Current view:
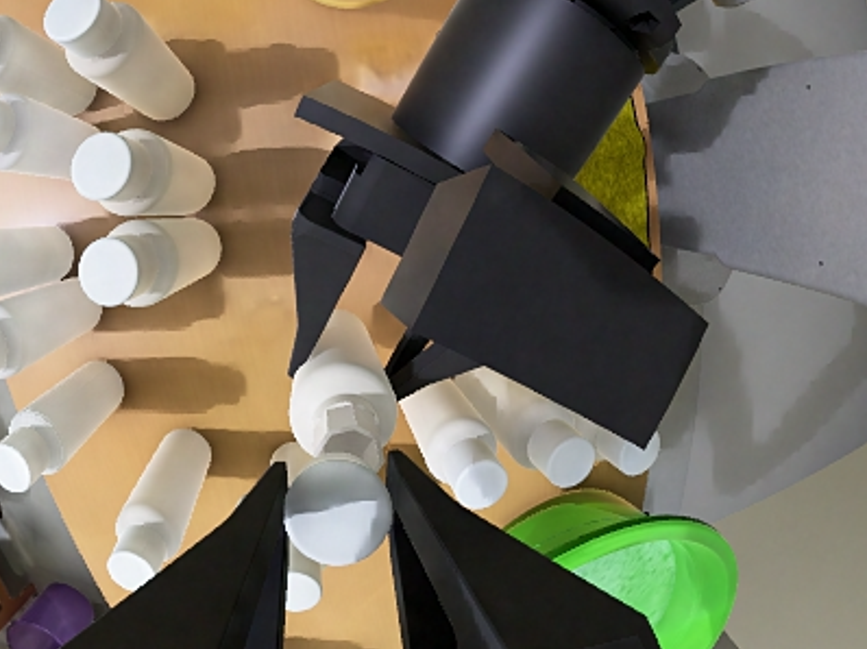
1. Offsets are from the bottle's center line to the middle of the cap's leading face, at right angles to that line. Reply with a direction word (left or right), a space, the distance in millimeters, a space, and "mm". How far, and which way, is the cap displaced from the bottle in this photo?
left 4.8 mm
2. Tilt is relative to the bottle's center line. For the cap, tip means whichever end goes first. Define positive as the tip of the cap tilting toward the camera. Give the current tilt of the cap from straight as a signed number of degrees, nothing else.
-24
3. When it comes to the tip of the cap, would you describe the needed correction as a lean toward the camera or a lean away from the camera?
Toward
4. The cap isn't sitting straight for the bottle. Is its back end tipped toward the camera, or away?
Toward
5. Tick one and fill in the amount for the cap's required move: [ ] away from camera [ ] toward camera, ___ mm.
Toward camera, 7.6 mm
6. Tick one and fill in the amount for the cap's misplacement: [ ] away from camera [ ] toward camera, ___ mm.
Away from camera, 7.6 mm
